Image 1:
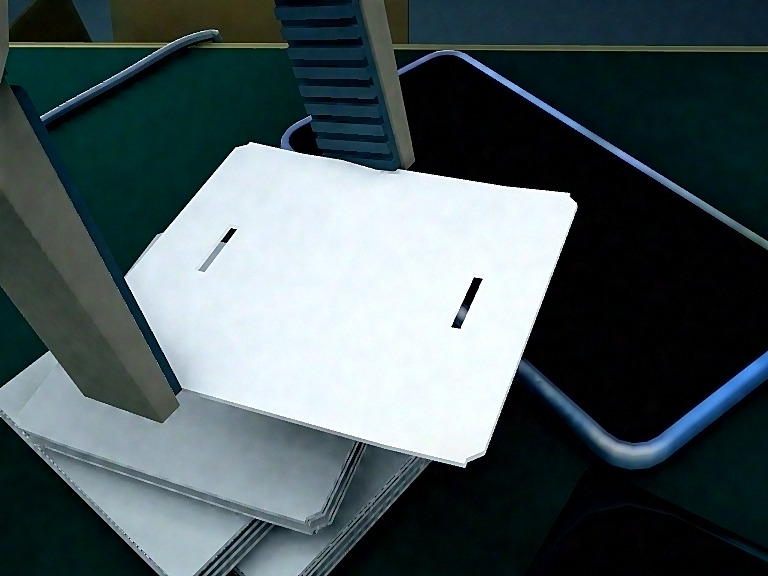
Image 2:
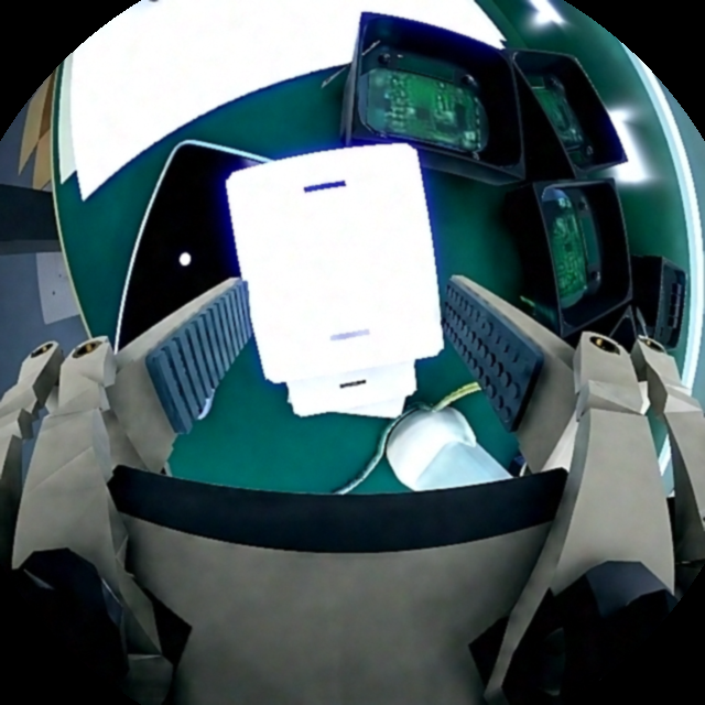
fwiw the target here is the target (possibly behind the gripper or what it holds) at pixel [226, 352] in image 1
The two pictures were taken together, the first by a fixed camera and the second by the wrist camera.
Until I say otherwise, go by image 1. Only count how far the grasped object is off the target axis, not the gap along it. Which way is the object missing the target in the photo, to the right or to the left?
It's missing it to the right.
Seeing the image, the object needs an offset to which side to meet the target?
The left
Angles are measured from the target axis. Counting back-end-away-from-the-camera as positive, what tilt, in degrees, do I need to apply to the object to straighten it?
-3 degrees
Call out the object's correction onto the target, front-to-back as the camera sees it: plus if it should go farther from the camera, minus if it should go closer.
+23.0 mm
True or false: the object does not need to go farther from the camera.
False
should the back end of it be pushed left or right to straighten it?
left
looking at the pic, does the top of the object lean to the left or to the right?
right
